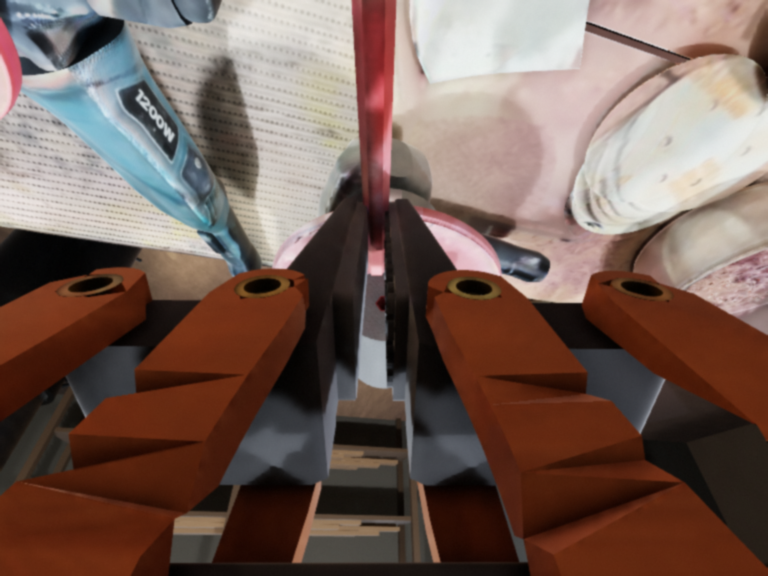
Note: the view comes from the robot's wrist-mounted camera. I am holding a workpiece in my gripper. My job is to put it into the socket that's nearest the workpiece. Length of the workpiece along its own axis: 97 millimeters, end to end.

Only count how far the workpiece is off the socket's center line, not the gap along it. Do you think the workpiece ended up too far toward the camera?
Yes
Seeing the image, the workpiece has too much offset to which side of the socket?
The left
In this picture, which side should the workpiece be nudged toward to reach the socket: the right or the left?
It should be nudged toward the right.
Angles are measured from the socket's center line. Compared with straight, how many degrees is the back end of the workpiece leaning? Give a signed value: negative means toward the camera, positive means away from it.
-9°
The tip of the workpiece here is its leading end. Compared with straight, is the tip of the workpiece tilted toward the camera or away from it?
The tip is tilted 9° away from the camera.
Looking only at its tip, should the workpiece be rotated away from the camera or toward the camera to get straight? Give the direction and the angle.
Toward the camera, 9°
